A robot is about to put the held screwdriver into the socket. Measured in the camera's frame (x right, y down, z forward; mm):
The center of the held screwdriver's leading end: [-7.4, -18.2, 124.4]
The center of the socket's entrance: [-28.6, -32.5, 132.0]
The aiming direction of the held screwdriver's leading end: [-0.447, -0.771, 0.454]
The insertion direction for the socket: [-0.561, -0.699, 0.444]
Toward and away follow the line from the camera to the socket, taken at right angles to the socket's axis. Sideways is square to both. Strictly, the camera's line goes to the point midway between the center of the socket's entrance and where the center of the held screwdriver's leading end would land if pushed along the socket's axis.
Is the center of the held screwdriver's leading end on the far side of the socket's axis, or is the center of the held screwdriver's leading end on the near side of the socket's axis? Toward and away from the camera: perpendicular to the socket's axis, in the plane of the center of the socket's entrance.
Far side
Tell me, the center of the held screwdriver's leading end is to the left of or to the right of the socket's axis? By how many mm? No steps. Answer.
Right, 7.5 mm
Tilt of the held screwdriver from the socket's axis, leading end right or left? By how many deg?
Right, 7.6°
